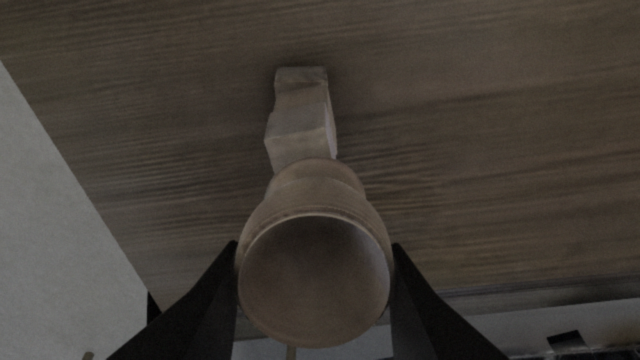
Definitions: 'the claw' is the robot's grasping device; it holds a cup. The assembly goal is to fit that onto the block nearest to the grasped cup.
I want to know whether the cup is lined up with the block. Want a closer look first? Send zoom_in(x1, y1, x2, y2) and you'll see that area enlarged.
zoom_in(80, 20, 420, 360)
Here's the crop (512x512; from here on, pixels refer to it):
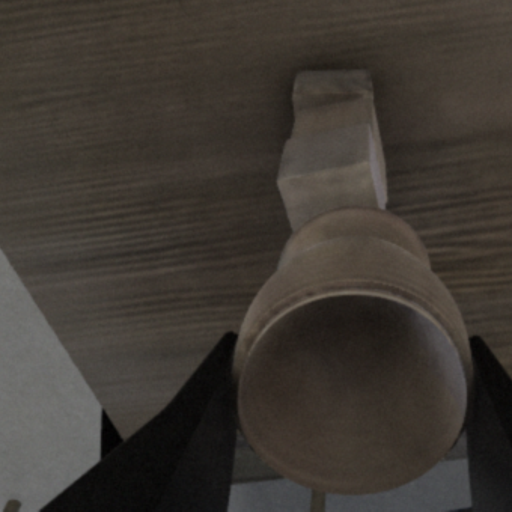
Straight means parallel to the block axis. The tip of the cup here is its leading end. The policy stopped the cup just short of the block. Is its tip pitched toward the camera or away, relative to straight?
Its tip is pitched away from the camera.
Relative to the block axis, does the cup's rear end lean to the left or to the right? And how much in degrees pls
0.0°
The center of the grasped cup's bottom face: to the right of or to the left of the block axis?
right
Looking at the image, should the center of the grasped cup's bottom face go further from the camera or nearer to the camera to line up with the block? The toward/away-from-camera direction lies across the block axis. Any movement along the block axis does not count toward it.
further
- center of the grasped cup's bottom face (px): [353, 276]
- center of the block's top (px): [333, 212]
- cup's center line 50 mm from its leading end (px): [351, 377]
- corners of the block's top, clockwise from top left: [274, 179], [369, 162], [388, 243], [300, 258]
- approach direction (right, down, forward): [0.01, -0.56, 0.83]
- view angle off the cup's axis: 23.3°
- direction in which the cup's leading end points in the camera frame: [0.00, -0.35, 0.94]
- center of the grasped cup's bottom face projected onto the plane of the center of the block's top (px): [356, 211]
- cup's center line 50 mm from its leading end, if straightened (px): [348, 424]
